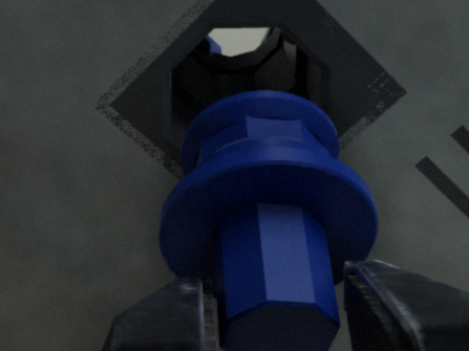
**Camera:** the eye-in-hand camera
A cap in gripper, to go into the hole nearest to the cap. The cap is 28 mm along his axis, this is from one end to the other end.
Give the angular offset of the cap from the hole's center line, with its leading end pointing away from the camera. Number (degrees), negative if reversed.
-18.7
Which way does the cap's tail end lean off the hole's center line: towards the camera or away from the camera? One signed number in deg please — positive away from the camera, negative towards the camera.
18.7
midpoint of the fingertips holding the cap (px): x=266, y=293
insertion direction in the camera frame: [-0.04, -0.46, 0.89]
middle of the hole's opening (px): x=245, y=101
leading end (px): x=257, y=138
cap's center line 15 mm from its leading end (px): x=268, y=236
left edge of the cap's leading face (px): x=184, y=148
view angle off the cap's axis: 43.7°
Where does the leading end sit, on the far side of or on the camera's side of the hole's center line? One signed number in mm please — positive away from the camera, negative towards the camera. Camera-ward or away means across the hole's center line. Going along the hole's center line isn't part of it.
0.3
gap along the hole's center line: 10.7 mm
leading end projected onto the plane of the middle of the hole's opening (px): x=251, y=102
